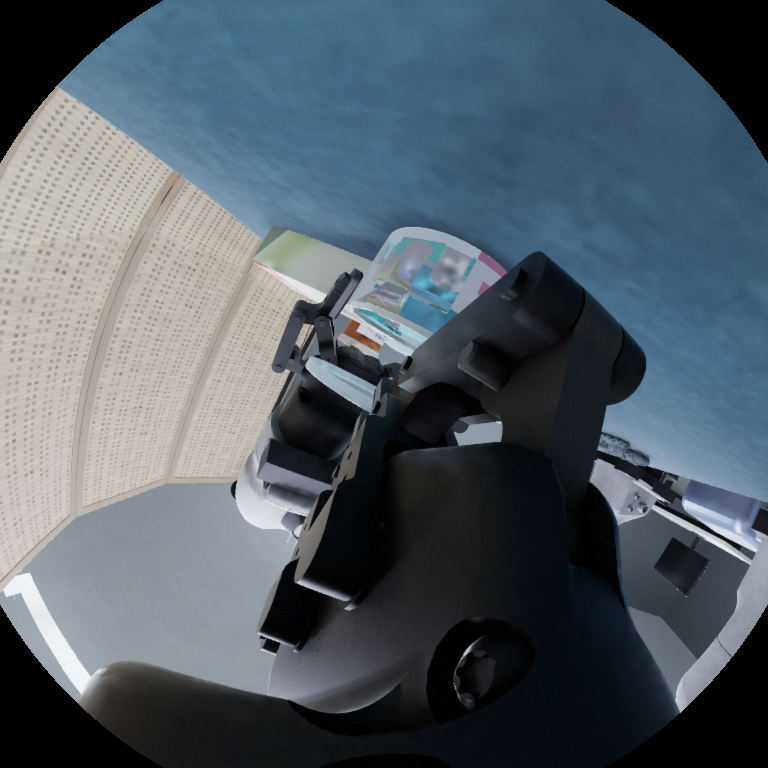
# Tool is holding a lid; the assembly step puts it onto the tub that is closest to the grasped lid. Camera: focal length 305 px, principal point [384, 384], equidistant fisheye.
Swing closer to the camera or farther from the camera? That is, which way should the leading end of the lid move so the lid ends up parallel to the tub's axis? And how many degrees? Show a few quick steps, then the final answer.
If it were straight, the lid would be seen about 95° from end-on
It's seen about 94° from end-on
Its rear end leans 95 - 94 = 1° closer to the camera, so its leading end points farther from the camera
So: closer, 1°
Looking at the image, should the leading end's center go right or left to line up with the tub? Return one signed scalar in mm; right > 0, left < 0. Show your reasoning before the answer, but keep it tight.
Leading end at [384, 396], tub at [414, 343]
Gap along the axis ≈ 37.8 mm
Pushed straight on, it lands at [414, 342]
Its miss has a component of 0.9 px left
Scale that way ≈ 1.61 px/mm
Offset = 0.9 / 1.61 = 0.6 mm
So: 0.6
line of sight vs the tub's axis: 83°
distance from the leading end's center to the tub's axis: 5.9 mm
